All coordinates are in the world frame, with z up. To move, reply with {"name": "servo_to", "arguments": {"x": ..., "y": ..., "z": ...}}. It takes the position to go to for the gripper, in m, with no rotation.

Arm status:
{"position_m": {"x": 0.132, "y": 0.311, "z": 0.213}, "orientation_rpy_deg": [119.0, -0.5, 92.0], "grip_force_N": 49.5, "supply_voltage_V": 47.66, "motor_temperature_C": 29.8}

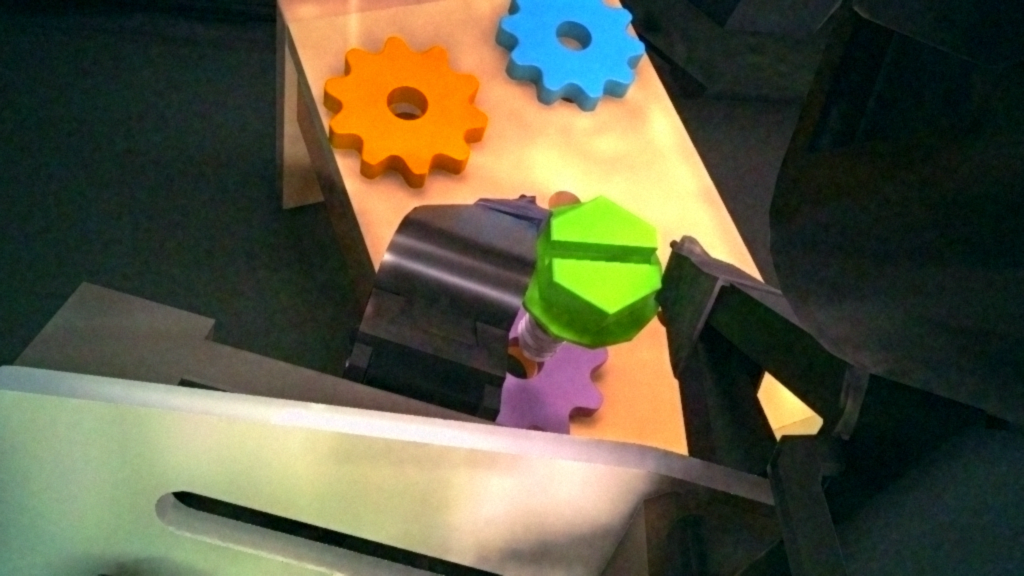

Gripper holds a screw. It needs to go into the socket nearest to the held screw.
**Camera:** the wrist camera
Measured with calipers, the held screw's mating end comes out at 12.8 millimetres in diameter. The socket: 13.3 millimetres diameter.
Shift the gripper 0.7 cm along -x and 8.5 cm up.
{"name": "servo_to", "arguments": {"x": 0.125, "y": 0.311, "z": 0.298}}
